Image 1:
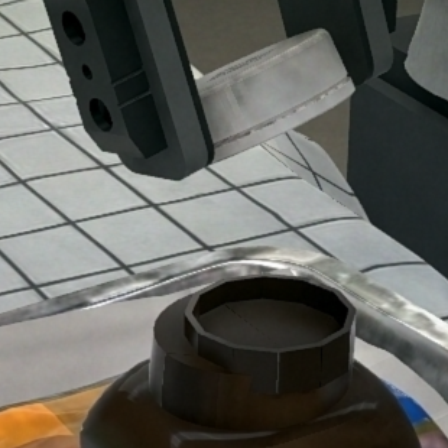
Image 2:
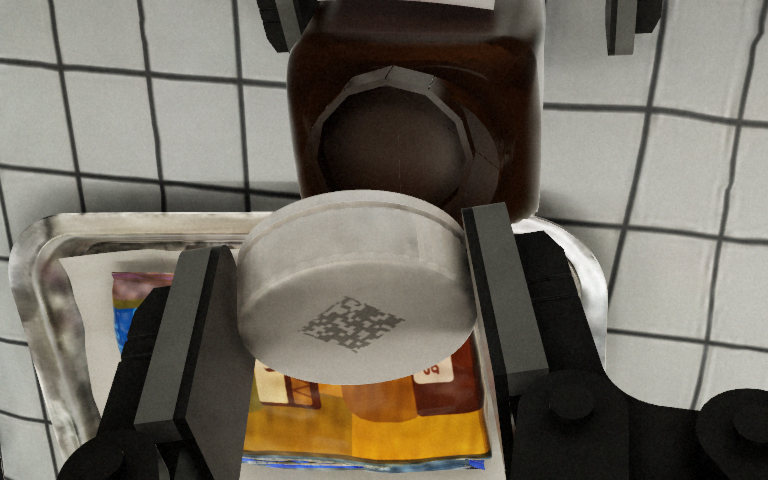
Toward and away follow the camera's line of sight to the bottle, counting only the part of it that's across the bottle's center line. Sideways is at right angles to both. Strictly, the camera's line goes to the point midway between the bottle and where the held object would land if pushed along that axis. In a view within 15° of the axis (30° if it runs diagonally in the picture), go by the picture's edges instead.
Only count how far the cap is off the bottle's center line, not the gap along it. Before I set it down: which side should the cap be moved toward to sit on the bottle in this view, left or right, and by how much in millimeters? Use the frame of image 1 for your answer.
Right, 2.9 millimeters
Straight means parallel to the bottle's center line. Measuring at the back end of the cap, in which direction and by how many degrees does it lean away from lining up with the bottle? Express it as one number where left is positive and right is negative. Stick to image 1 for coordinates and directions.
+25.4°
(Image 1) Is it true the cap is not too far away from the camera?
No
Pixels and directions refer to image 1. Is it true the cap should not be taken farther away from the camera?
Yes
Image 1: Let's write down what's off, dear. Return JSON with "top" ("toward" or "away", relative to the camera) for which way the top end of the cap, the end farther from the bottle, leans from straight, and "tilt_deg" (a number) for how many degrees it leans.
{"top": "away", "tilt_deg": 15.5}
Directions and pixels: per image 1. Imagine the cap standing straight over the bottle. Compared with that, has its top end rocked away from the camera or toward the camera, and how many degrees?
Away from the camera, 15.5 degrees.
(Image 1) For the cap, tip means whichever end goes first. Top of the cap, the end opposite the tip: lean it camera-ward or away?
Camera-ward
